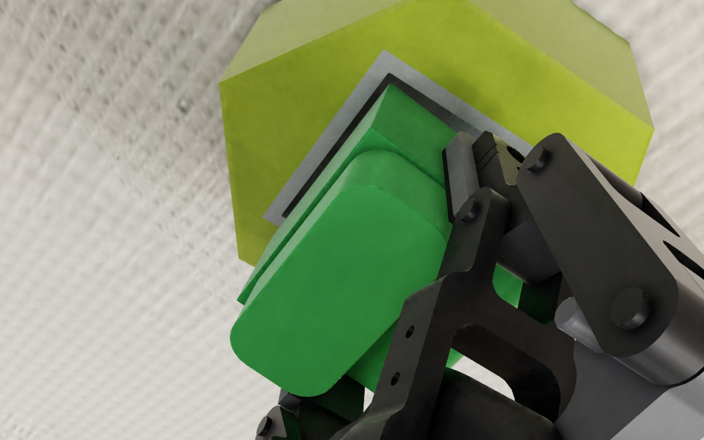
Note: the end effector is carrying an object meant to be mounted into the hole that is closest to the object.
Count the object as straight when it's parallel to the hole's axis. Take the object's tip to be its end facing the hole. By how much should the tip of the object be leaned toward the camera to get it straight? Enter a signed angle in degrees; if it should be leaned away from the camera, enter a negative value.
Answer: 13°
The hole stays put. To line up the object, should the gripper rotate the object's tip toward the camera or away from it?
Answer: Rotate the tip 13° toward the camera.
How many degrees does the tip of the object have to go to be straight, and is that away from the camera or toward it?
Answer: 13°, toward the camera
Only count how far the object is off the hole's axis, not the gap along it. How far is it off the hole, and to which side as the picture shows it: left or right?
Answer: 1.0 mm to the left
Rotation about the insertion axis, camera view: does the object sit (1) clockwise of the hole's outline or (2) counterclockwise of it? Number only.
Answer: 1
